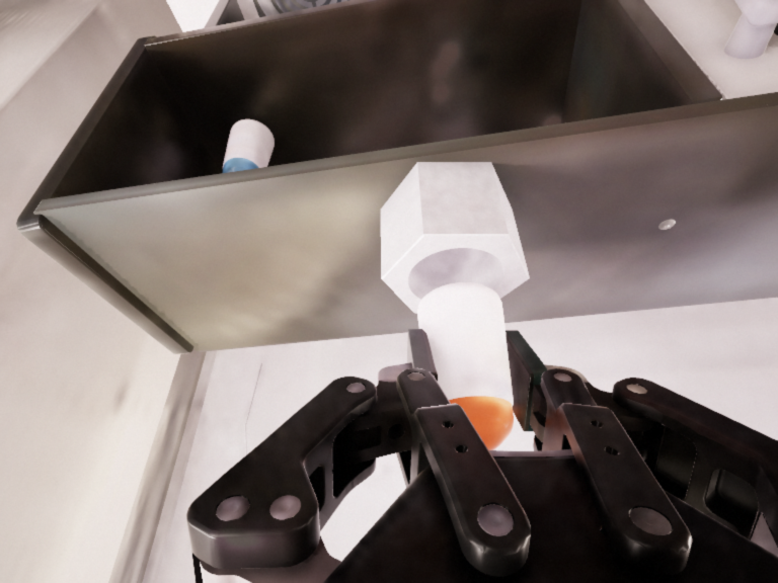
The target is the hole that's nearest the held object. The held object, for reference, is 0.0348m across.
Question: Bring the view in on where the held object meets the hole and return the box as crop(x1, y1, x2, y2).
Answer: crop(280, 150, 560, 430)
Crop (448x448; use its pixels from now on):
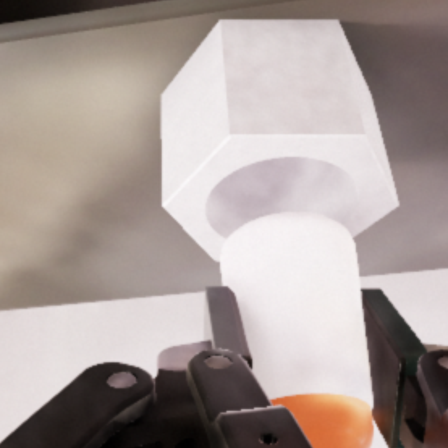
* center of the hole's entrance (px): (281,206)
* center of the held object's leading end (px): (285,245)
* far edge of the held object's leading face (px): (289,275)
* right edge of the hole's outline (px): (359,196)
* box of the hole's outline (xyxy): [205, 156, 358, 248]
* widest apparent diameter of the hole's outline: 155 px
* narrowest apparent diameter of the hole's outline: 90 px
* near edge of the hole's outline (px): (274,158)
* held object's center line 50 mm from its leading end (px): (308,435)
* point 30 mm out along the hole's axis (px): (294,309)
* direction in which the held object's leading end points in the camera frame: [-0.01, -0.83, 0.56]
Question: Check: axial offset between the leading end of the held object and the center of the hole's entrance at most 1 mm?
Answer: no
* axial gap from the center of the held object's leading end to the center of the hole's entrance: 7.4 mm
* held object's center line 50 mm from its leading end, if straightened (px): (309,433)
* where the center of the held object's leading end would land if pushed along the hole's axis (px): (282,222)
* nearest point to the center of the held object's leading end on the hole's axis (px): (284,230)
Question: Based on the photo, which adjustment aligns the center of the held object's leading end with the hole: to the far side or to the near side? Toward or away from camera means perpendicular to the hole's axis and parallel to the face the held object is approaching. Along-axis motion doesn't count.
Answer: near side
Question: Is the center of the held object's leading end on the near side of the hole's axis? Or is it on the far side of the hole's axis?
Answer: far side
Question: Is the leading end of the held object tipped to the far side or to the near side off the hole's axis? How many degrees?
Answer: near side, 1°
